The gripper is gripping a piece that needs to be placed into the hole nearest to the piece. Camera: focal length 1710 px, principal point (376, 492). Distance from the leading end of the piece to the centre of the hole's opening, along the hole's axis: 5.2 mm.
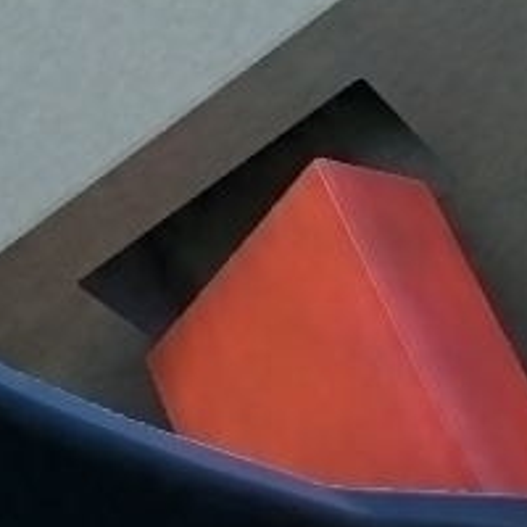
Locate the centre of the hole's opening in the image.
(270, 231)

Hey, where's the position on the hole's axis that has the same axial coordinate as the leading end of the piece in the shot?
(284, 271)

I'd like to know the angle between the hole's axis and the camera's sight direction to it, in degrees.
47°

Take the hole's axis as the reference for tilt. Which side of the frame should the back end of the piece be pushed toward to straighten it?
Left

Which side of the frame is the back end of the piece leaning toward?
Right

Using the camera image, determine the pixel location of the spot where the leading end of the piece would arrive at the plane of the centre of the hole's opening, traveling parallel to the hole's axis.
(266, 230)

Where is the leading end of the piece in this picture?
(281, 270)

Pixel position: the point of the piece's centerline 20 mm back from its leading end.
(363, 449)

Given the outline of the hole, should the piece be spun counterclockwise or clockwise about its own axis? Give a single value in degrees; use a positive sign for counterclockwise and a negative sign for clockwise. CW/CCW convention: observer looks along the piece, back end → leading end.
-21

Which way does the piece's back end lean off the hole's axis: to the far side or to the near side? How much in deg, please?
Far side, 9°

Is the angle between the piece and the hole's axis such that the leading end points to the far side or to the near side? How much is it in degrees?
Near side, 9°
